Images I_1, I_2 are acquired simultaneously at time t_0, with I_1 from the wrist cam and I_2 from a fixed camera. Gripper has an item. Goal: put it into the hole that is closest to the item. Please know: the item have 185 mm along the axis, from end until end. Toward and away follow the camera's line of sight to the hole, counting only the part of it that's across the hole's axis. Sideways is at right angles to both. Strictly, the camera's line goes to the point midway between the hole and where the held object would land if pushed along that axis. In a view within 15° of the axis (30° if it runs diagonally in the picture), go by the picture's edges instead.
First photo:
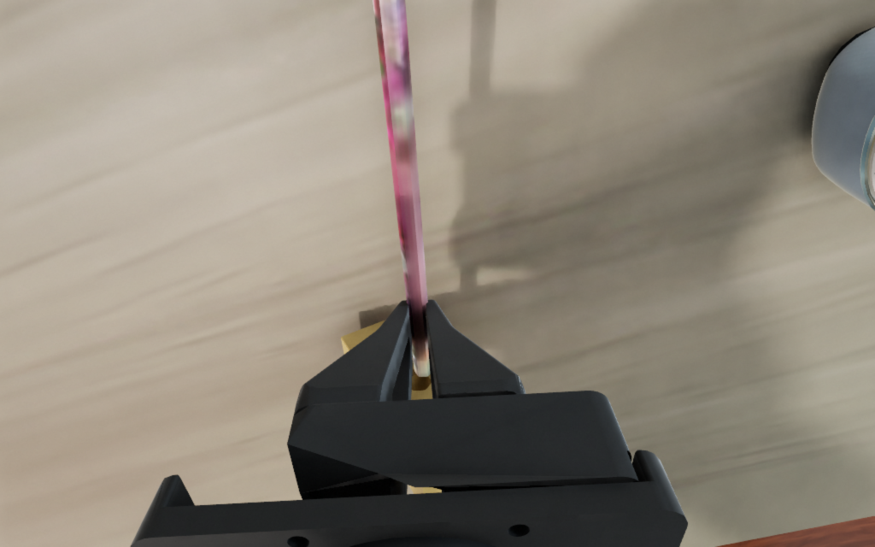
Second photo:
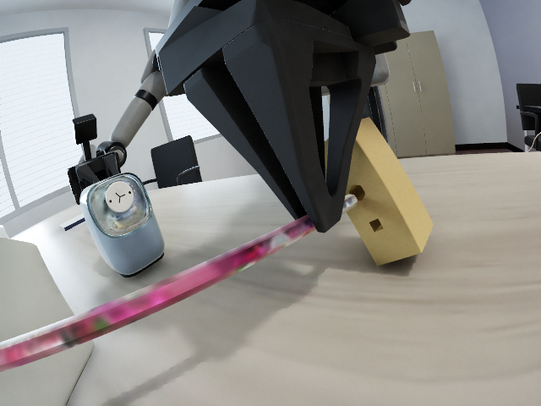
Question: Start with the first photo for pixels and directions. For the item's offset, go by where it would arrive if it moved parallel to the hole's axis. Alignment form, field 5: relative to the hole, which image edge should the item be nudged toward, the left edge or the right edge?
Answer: Left edge
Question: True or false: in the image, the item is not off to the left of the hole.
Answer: True
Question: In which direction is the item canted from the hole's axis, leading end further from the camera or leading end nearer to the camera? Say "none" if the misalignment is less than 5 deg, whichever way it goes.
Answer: further
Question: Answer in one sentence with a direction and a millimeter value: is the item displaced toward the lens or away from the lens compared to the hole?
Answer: It is displaced 3.2 mm away from the lens.
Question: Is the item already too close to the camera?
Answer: No
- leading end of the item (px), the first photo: [423, 370]
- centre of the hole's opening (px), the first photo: [419, 382]
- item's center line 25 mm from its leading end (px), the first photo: [419, 328]
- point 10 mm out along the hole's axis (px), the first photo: [417, 364]
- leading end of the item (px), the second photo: [352, 200]
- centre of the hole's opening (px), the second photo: [356, 192]
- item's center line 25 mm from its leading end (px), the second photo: [326, 214]
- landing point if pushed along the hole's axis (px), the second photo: [354, 198]
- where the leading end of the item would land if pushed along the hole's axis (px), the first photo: [424, 376]
